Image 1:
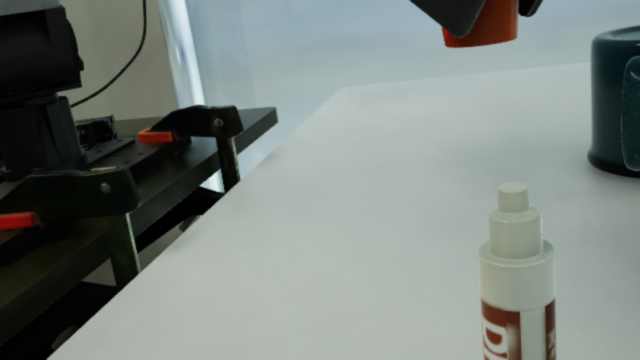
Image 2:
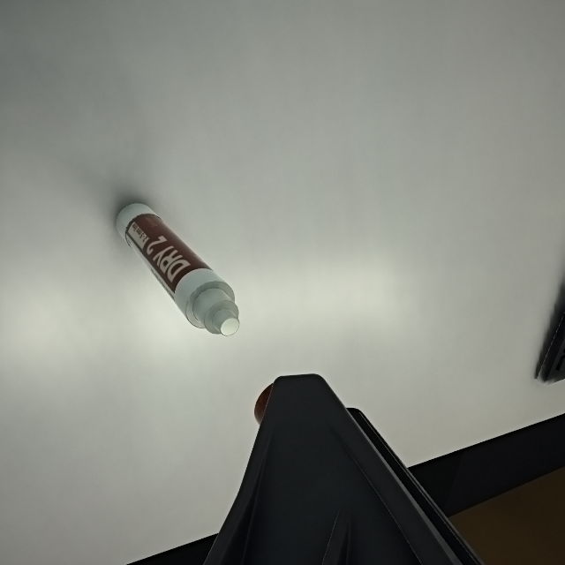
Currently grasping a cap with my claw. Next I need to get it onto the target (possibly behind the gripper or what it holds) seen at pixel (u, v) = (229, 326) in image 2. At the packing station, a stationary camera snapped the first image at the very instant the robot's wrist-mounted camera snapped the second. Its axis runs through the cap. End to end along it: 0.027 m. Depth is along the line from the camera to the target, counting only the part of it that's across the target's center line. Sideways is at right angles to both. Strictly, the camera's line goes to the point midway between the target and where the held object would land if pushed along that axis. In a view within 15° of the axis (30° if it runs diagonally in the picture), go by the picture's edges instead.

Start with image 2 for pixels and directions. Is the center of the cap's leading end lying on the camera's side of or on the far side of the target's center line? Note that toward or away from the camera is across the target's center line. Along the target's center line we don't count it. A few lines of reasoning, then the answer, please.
Image 2: leading end at (279, 402), target at (229, 326)
Image 1: leading end at (480, 42), target at (512, 186)
Let g be the gap along the axis, d the offset away from image 2's camera, and s the offset to the right in image 2
s ≈ -3.7 mm
In image 2 it looks 22.7 mm out along the axis: 0.63 g + 0.78 d + 0.01 s = 22.7
In image 1 it looks 30.9 mm out along the axis: 0.95 g - 0.22 d - 0.24 s = 30.9
Solving: g = 32.3 mm, d = 3.1 mm
Answer: Far side

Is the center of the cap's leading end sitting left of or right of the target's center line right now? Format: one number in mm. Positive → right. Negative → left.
-3.7
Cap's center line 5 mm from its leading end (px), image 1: (479, 18)
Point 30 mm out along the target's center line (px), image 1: (505, 51)
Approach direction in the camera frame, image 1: [0.14, 0.95, 0.29]
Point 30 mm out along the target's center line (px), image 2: (279, 381)
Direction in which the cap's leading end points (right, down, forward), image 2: [-0.49, -0.40, 0.77]
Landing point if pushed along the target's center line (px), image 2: (225, 341)
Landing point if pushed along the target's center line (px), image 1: (490, 186)
